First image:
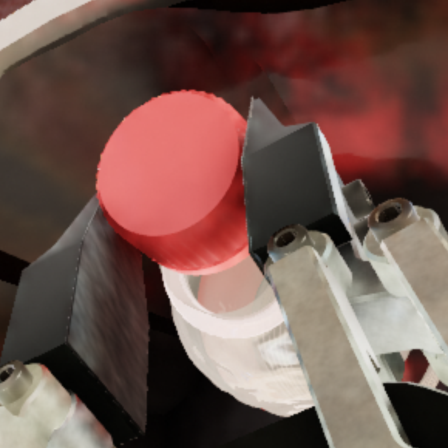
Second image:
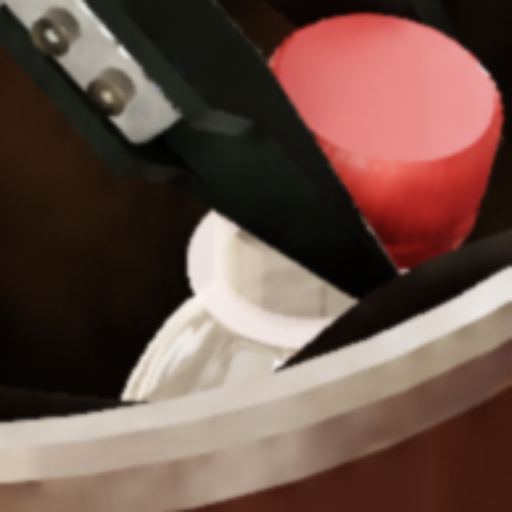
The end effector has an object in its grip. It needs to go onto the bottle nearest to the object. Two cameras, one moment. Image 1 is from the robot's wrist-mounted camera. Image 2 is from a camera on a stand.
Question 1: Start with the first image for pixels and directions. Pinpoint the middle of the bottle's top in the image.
[234, 258]
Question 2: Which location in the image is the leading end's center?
[206, 198]
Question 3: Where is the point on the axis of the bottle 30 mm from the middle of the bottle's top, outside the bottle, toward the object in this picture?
[185, 227]
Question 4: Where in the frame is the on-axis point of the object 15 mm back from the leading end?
[172, 167]
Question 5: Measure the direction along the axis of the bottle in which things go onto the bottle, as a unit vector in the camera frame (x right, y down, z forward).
[0.34, 0.27, 0.90]
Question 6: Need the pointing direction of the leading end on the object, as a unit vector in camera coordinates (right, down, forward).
[0.42, 0.39, 0.82]
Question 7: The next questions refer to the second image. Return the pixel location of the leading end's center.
[359, 187]
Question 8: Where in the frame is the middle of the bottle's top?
[310, 257]
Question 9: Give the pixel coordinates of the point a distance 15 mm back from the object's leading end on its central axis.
[382, 101]
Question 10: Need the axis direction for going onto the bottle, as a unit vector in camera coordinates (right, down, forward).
[0.07, 0.73, 0.68]
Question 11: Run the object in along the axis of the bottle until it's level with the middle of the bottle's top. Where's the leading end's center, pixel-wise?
[355, 288]
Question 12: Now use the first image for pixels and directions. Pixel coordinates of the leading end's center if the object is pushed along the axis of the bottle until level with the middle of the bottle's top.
[232, 218]
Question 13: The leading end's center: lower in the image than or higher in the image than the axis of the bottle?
higher
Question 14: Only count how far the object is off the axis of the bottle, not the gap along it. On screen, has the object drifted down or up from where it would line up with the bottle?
Up
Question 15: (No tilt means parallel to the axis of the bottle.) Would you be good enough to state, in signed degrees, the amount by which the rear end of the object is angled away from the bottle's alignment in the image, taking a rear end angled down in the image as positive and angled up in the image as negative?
-8°
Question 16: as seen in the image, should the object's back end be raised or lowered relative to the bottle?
it should be lowered.
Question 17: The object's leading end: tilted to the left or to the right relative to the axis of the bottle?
right
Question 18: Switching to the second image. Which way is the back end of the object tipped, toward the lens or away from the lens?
Toward the lens
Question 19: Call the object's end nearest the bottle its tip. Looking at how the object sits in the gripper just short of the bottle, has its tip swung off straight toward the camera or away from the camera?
Its tip has swung 2° away from the camera.
